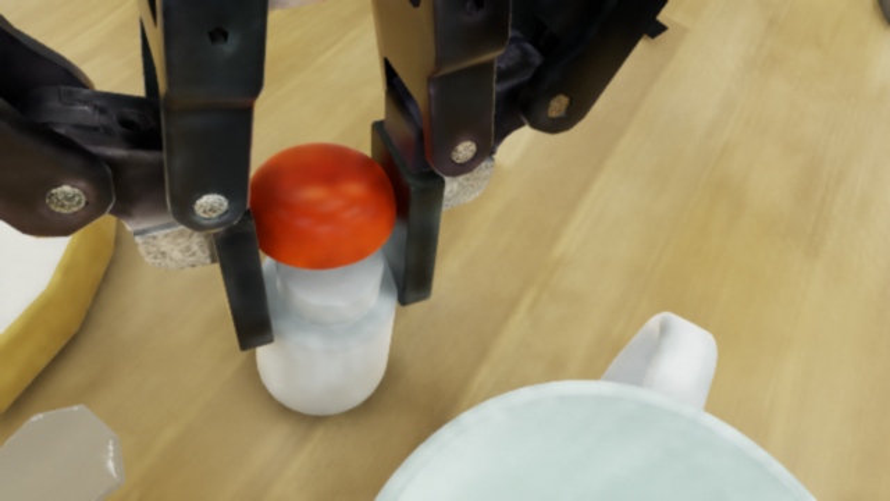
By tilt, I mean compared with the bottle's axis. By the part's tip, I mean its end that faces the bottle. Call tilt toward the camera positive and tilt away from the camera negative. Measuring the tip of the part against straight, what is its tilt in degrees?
+12°

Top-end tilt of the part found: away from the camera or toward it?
The top end is tilted 12° away from the camera.

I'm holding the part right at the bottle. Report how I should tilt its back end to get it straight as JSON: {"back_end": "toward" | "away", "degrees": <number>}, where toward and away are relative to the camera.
{"back_end": "toward", "degrees": 12}

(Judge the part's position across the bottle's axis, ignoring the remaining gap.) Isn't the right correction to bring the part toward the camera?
Yes

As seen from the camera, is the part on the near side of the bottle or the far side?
far

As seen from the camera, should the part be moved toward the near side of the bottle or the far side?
near

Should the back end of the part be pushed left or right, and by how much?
Right, 5°

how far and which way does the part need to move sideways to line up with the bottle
2.4 mm right

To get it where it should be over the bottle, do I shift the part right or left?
right
